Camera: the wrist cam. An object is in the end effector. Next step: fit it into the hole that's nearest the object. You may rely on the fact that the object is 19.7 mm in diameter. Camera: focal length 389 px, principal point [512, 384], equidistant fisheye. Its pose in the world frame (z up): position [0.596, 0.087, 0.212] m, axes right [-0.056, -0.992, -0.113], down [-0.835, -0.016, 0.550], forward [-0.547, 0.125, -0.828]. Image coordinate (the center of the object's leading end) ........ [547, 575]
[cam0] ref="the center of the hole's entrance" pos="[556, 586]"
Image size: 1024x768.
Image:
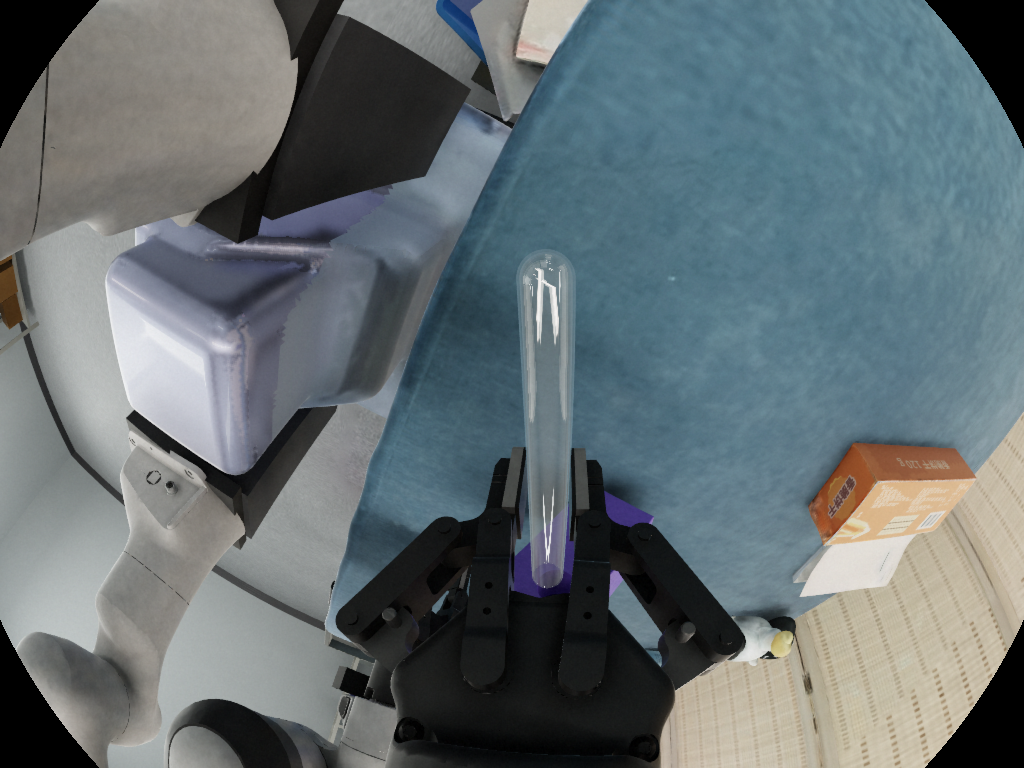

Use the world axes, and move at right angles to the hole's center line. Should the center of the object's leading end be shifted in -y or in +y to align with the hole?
-y
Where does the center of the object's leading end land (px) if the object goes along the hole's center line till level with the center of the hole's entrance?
[547, 579]
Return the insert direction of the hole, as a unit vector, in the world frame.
[-1.00, -0.01, 0.00]
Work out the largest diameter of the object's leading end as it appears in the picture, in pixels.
31 px
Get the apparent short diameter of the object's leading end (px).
26 px
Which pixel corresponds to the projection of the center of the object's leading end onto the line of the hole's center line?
[556, 581]
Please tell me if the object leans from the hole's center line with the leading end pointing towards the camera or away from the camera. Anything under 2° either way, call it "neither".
neither
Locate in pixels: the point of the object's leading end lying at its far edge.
[547, 562]
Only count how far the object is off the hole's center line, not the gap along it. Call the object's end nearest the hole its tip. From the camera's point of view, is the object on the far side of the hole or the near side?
The far side
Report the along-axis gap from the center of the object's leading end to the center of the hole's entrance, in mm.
6 mm
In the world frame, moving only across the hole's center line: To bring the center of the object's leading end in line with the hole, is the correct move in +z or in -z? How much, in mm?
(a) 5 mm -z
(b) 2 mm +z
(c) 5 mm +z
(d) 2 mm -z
c
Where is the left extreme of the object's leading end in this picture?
[532, 574]
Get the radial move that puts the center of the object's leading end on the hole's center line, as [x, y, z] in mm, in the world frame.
[0.1, -5.9, 4.7]
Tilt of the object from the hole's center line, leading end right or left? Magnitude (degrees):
Left, 1°
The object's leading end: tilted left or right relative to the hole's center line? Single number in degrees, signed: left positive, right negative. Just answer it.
1
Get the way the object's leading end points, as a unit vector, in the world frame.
[-1.00, -0.01, 0.00]
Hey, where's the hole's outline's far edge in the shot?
[556, 569]
